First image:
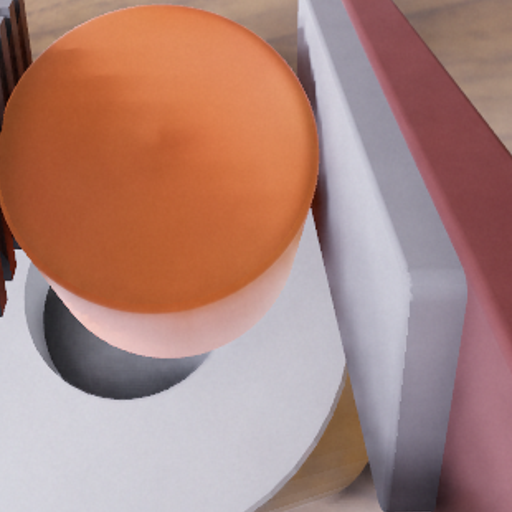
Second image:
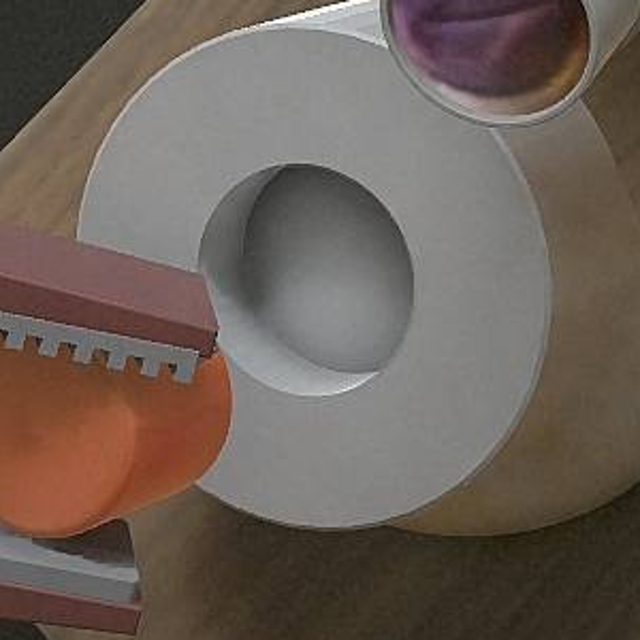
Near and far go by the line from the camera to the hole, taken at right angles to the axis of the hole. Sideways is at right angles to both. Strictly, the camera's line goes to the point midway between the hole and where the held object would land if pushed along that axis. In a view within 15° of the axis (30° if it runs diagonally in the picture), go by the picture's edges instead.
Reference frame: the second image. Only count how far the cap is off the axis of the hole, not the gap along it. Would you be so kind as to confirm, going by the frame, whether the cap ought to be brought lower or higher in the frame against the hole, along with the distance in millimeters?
Higher, 4.1 mm

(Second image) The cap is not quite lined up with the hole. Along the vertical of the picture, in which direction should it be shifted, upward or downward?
Upward

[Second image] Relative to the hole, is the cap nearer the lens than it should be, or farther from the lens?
Farther

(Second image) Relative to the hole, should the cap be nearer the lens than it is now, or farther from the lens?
Nearer

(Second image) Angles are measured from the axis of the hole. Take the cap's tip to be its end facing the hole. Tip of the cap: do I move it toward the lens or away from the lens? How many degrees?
Away from the lens, 3°

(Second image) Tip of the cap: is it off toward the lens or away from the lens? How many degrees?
Toward the lens, 3°

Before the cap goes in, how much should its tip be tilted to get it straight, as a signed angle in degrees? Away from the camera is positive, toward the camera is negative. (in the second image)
+3°

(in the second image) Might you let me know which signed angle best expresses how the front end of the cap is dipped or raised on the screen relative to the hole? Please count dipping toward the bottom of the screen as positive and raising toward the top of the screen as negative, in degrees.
+2°

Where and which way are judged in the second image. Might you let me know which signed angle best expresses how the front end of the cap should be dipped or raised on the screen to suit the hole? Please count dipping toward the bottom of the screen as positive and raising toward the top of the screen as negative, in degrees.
-2°
